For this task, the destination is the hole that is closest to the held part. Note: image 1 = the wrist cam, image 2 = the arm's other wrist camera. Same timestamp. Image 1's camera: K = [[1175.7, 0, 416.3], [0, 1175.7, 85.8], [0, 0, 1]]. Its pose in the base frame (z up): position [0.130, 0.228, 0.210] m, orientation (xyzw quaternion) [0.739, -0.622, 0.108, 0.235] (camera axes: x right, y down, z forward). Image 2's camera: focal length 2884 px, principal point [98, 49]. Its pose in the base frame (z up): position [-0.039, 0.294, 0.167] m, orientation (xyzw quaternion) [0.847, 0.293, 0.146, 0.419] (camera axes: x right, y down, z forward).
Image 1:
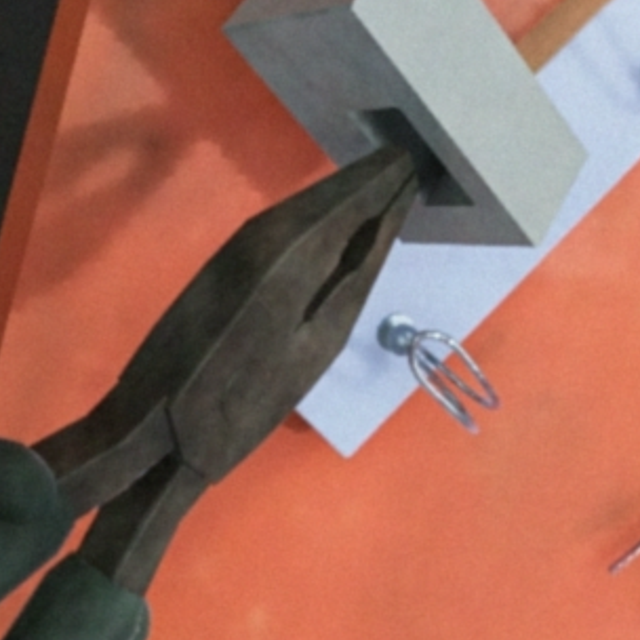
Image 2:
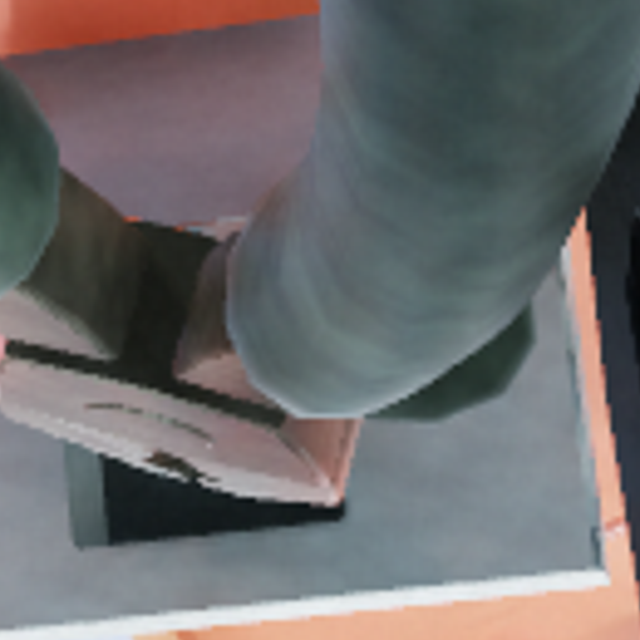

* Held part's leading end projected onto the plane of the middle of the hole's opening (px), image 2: [206, 458]
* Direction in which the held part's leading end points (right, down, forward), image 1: [0.57, -0.62, 0.54]
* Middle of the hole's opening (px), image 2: [201, 460]
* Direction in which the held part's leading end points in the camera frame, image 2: [0.08, 0.30, 0.95]
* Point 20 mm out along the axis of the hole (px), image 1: [347, 259]
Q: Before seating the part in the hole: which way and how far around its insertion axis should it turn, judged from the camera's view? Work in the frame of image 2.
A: counterclockwise 21°
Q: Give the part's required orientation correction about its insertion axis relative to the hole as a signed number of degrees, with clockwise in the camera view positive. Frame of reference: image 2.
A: -21°
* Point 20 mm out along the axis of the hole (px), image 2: [158, 435]
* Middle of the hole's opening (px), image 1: [411, 159]
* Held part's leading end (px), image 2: [203, 456]
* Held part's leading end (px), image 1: [405, 164]
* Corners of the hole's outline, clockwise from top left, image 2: [59, 402], [331, 370], [348, 520], [72, 550]
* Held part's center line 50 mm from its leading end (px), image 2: [168, 327]
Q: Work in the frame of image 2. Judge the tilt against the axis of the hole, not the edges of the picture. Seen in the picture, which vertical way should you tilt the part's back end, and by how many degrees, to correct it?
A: Down, 4°
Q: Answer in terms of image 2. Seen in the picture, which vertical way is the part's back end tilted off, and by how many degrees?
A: Up, 4°
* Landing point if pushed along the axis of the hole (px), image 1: [409, 157]
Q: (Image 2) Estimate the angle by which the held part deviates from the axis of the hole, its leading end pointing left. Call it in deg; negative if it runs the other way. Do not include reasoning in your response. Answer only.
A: 7
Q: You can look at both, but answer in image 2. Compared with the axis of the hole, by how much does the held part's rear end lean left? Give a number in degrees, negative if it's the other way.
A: -7
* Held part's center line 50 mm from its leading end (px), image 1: [187, 409]
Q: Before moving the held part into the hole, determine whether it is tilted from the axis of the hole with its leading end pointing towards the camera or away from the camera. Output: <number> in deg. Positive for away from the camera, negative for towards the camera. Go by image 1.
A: 1
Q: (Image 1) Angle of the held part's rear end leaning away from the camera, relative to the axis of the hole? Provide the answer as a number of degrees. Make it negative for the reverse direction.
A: -1
